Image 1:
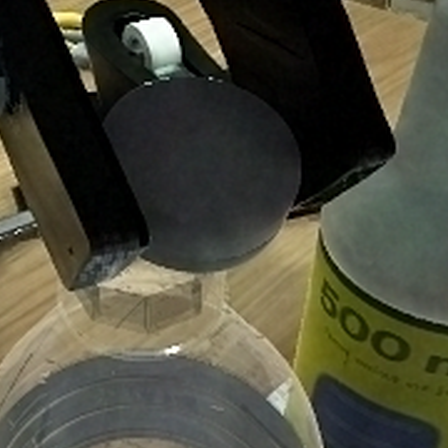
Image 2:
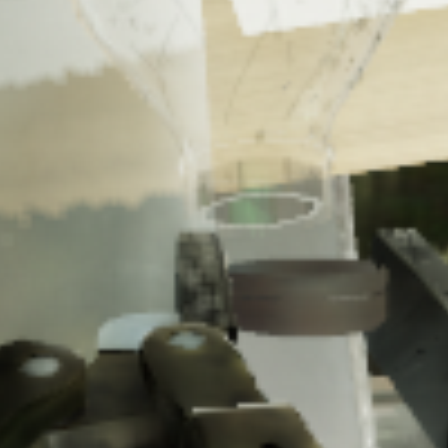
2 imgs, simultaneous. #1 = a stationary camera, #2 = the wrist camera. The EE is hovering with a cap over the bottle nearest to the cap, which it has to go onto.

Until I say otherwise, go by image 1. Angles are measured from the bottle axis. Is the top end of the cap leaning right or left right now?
Right

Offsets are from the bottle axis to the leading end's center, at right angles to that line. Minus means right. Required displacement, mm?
6.2 mm

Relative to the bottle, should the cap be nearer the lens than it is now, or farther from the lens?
Nearer

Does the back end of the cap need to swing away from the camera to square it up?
Yes

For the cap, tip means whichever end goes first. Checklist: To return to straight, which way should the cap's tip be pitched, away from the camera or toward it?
The tip should be pitched 18° toward the camera.

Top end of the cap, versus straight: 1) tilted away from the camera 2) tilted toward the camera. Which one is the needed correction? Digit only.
1
